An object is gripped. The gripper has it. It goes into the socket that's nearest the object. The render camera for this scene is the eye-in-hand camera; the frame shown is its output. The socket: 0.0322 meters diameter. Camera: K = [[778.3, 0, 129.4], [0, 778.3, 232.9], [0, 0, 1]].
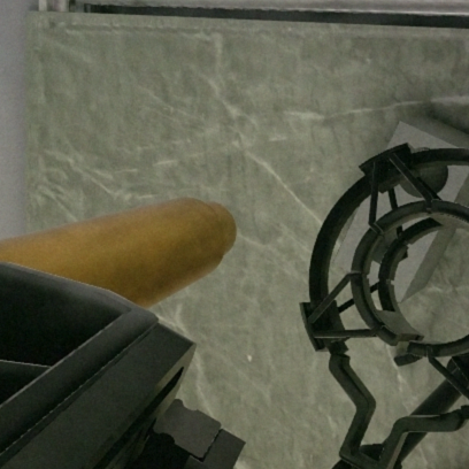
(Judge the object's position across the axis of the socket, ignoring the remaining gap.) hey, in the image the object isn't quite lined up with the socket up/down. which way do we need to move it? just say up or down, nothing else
down
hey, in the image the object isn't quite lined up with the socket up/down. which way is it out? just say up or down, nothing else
up
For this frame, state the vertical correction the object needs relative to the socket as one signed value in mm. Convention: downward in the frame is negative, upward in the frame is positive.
-4.9 mm
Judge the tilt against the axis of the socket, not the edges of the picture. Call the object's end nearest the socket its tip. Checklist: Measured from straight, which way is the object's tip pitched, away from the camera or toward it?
The tip is pitched 10° away from the camera.
